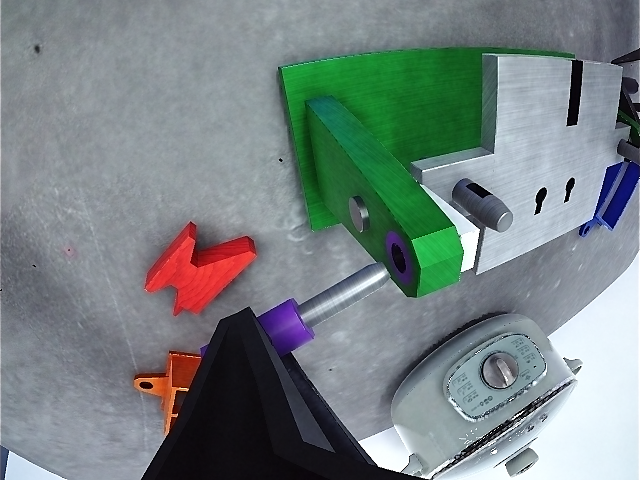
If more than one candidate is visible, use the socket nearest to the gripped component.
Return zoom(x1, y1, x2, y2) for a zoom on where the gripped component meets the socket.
zoom(310, 190, 470, 350)
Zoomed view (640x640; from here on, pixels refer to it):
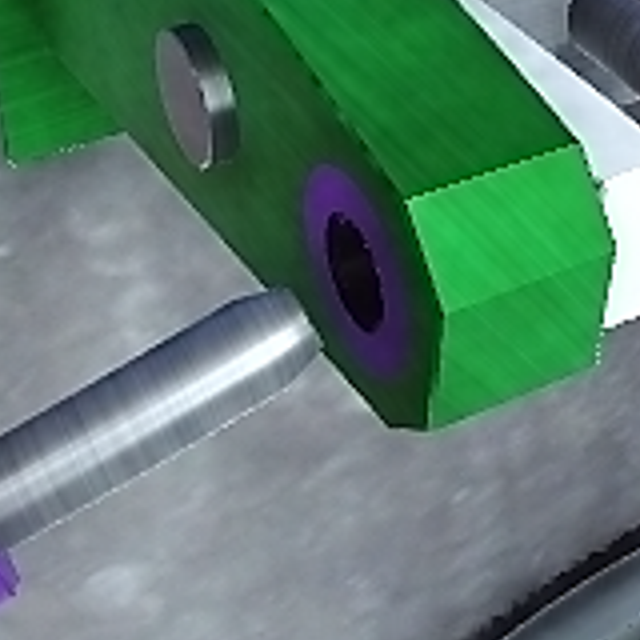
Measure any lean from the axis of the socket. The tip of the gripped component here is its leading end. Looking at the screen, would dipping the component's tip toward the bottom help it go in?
Yes
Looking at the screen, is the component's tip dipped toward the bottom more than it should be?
No
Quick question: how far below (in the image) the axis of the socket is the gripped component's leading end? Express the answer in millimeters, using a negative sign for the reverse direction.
2.0
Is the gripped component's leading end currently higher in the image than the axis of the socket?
No
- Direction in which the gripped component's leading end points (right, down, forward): [0.86, -0.50, 0.02]
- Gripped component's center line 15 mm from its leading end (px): (133, 419)
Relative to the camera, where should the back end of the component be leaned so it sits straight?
Toward the camera
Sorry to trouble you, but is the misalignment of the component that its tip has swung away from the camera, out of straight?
No
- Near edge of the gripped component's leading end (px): (311, 317)
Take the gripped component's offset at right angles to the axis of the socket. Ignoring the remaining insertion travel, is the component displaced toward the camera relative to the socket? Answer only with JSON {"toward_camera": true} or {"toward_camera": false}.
{"toward_camera": true}
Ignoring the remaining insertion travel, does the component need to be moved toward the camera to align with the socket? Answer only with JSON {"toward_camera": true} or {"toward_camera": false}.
{"toward_camera": false}
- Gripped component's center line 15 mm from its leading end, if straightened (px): (118, 380)
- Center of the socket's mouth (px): (355, 272)
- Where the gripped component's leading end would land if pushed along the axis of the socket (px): (375, 293)
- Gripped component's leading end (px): (303, 317)
